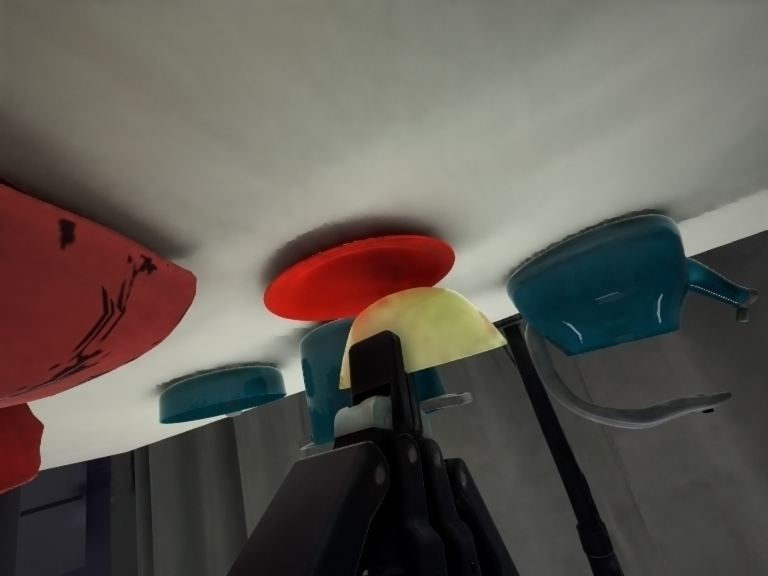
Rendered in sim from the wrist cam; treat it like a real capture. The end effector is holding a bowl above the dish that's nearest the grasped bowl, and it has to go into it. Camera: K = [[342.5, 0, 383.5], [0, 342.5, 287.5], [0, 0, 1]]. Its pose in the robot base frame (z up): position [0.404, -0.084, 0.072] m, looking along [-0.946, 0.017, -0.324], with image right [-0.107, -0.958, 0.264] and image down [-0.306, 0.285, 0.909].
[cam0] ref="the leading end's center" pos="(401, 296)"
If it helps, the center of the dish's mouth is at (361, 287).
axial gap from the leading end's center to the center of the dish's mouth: 11 mm
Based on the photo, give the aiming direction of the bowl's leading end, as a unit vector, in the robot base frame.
[0.11, -0.01, -0.99]
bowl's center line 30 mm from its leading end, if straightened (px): (419, 353)
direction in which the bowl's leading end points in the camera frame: [-0.26, -0.94, 0.22]
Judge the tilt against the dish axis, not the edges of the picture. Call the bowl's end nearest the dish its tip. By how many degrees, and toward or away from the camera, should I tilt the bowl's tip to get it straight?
6.4 degrees, away from the camera.
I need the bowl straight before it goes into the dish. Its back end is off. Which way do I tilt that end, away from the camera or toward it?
Toward the camera.
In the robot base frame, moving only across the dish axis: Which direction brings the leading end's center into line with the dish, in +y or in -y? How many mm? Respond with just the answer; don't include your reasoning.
+y, 19 mm
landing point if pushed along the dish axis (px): (395, 276)
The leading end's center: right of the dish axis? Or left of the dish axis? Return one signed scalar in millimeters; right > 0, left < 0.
+19
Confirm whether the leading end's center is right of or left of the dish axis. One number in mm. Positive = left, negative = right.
-19
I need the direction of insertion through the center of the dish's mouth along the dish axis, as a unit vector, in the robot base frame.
[0.00, 0.00, -1.00]
